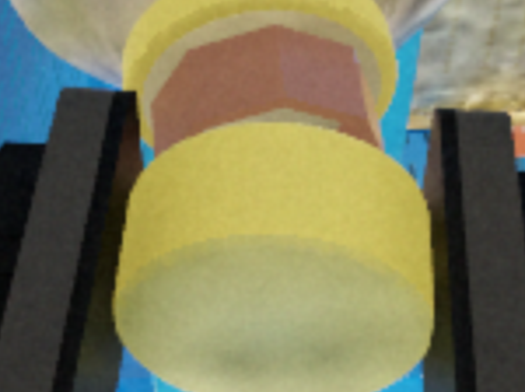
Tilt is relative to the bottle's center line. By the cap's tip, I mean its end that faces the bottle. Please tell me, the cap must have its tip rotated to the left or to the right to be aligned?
To the left.

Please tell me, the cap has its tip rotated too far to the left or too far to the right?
Too far to the right.

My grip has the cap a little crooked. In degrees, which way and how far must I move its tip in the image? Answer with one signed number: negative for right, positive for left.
8°

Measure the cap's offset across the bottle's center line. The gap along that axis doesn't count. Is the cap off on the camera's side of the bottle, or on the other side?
the camera's side
